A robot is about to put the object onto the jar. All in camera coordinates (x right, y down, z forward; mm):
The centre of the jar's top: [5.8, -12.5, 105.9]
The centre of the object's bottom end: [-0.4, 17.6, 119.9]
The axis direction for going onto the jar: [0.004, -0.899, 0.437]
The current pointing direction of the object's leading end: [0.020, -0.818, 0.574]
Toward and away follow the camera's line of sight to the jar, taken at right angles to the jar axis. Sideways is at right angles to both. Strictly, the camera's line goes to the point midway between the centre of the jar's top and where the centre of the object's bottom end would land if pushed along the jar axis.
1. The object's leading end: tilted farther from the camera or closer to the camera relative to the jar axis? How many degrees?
9° farther
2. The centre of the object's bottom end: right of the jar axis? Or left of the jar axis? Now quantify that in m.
0.007 m left
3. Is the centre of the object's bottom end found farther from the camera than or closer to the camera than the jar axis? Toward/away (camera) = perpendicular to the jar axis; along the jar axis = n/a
Farther
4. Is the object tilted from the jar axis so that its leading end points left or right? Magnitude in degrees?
1° right
